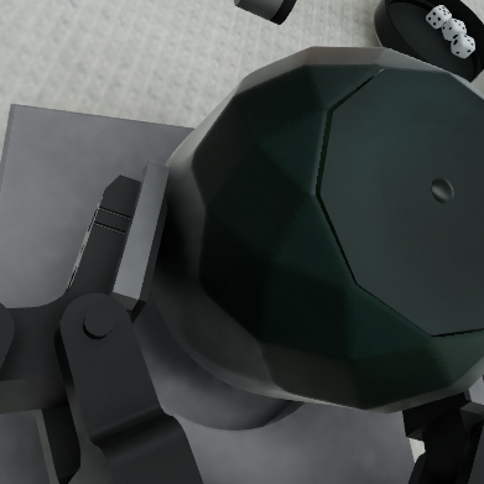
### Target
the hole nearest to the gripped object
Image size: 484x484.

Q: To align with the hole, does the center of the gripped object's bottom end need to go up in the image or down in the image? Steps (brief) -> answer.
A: Leading end at [284, 238], hole at [232, 285]
Gap along the axis ≈ 31.7 mm
Pushed straight in, it lands at [240, 277]
Its miss has a component of 8.9 px up in the image
Scale that way ≈ 3.18 px/mm
Offset = 8.9 / 3.18 = 2.8 mm
So: down

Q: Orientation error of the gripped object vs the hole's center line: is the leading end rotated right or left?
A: right

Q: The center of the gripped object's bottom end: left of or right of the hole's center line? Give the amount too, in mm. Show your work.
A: Leading end at [284, 238], hole at [232, 285]
Gap along the axis ≈ 31.7 mm
Pushed straight in, it lands at [240, 277]
Its miss has a component of 8.0 px right
Scale that way ≈ 3.04 px/mm
Offset = 8.0 / 3.04 = 2.6 mm
So: 2.6 mm right

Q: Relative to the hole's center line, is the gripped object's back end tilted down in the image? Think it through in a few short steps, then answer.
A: Leading end at [284, 238]
50 mm back along its center line: [386, 206]
If it were straight, that would be at [388, 144]
The difference has a component of 59.7 px down in the image
At about 4.38 px/mm, that's 59.7 / 4.38 = 13.6 mm
Its back end leans asin(13.6 / 50) = 16° that way, so its leading end points up in the image
So: yes
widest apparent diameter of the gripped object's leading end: 291 px
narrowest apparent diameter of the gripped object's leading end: 257 px
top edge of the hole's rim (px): [236, 176]
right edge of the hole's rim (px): [342, 302]
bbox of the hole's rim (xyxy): [105, 174, 341, 430]
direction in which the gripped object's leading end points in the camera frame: [-0.36, 0.34, 0.87]
